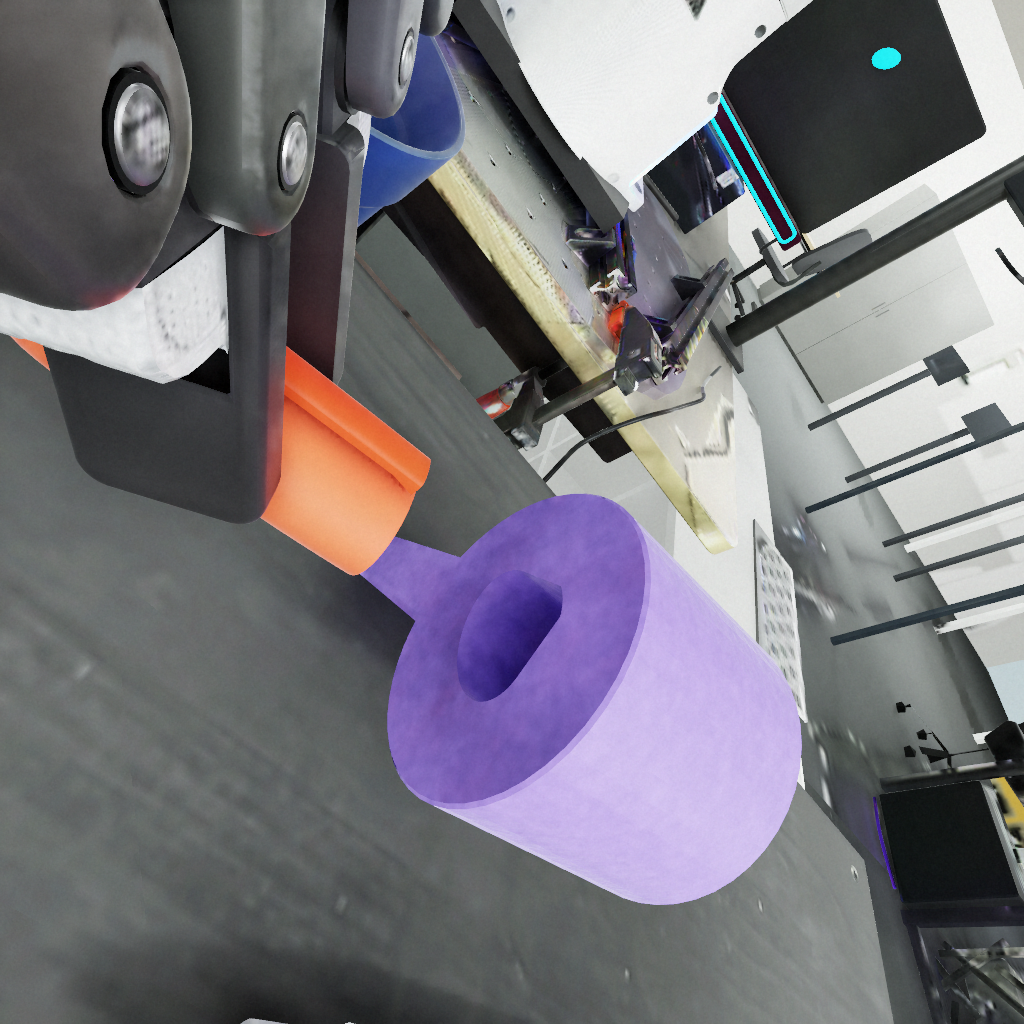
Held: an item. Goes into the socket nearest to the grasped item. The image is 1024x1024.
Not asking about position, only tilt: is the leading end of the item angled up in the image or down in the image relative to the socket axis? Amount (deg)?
up, 2 degrees
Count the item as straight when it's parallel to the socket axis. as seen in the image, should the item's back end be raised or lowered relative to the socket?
it should be raised.
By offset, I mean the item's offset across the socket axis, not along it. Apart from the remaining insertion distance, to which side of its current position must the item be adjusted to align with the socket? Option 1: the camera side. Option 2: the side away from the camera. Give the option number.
1
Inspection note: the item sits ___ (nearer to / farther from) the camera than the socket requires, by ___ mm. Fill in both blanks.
Farther from, 4.4 mm
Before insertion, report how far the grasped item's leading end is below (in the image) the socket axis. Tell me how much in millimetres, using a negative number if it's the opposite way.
-3.7
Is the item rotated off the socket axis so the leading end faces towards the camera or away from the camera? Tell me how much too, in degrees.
towards, 2 degrees
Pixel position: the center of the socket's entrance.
(501, 628)
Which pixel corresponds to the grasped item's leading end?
(386, 513)
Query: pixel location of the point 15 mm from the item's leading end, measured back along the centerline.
(302, 453)
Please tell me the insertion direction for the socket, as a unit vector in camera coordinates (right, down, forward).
[0.66, 0.58, 0.48]
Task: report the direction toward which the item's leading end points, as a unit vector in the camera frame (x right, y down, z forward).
[0.70, 0.56, 0.45]
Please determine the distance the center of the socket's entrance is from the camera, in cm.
10.4 cm
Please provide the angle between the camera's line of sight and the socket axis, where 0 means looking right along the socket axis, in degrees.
55 degrees
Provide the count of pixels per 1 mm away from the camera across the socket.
3.5
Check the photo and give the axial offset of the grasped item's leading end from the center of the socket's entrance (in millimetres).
26.4 mm
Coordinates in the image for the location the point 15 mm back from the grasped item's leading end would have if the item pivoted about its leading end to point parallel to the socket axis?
(305, 451)
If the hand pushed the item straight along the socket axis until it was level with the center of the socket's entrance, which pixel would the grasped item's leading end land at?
(503, 601)
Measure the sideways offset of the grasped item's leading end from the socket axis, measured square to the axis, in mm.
5.8 mm
